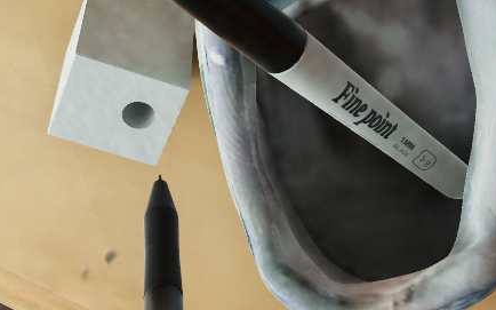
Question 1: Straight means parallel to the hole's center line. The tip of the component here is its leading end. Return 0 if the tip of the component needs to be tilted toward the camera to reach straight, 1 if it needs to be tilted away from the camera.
0
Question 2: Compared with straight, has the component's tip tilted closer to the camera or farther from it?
Farther from the camera.
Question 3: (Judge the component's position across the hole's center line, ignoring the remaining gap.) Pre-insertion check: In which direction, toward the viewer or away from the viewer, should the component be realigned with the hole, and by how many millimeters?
Toward the viewer, 9.9 mm
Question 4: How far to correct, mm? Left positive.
7.4 mm
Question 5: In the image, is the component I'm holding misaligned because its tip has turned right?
No
